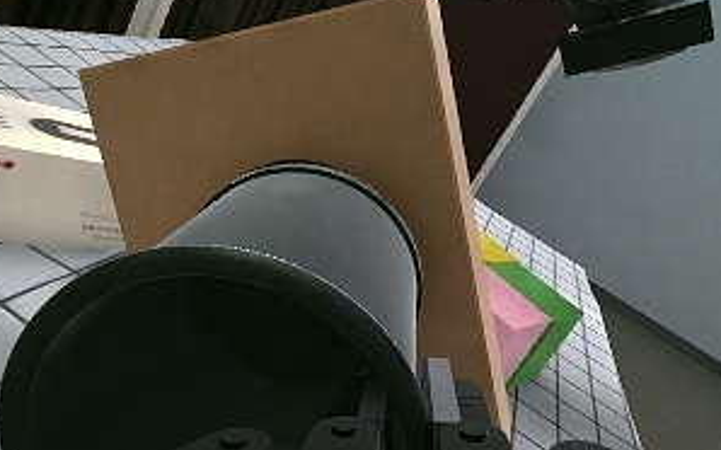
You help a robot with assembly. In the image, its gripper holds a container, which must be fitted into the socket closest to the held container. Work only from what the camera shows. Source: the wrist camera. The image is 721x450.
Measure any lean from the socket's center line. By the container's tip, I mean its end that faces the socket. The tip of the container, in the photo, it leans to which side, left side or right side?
left
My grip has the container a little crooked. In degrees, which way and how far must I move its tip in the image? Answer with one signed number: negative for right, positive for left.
-9°
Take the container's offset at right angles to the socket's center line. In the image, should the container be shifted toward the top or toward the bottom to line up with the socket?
Toward the bottom
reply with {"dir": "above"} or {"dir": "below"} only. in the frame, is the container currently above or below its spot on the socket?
{"dir": "above"}
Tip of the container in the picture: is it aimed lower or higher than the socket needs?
higher
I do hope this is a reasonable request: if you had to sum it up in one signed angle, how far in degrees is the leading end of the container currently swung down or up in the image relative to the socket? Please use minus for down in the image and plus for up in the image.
+4°
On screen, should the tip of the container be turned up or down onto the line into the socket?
down
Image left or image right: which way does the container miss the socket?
Image right
